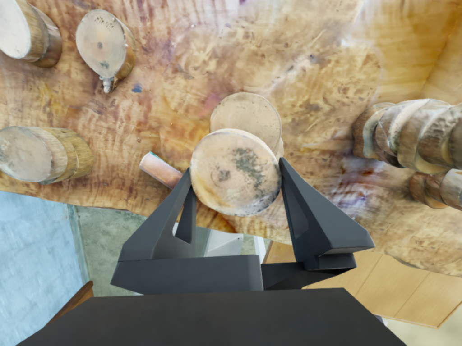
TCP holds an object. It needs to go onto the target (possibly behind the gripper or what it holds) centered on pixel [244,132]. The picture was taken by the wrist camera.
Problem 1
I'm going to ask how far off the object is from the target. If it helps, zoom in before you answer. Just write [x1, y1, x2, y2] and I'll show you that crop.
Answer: [140, 40, 370, 270]
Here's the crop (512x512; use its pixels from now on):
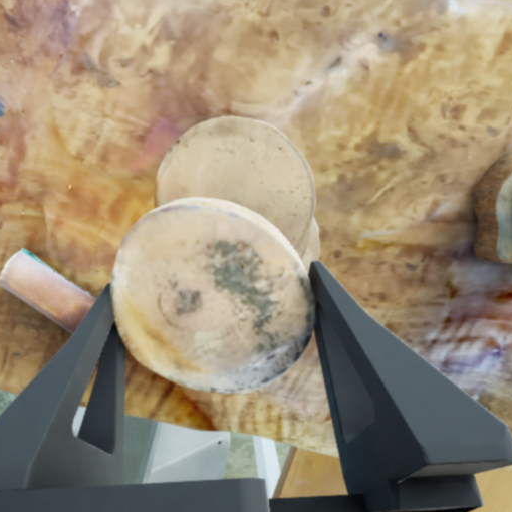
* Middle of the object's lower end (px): (217,286)
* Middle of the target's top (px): (231,206)
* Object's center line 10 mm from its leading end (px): (217,294)
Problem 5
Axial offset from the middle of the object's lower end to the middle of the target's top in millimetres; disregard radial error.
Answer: Unclear when looking along the axis: about 5 to 23 mm. A side view would help.
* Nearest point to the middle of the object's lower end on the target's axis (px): (233,209)
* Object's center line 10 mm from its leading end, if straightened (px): (217,293)
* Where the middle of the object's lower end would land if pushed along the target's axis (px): (217,275)
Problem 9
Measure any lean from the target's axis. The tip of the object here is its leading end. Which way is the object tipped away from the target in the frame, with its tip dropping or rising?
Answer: rising
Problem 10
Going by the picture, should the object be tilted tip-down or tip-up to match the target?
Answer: tip-down
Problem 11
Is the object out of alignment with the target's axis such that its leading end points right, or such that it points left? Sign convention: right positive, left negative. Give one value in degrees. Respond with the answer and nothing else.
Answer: -1
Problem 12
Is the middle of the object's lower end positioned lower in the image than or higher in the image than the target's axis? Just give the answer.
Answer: Lower
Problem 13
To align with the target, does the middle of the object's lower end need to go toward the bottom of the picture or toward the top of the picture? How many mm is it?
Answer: Up, 31.5 mm
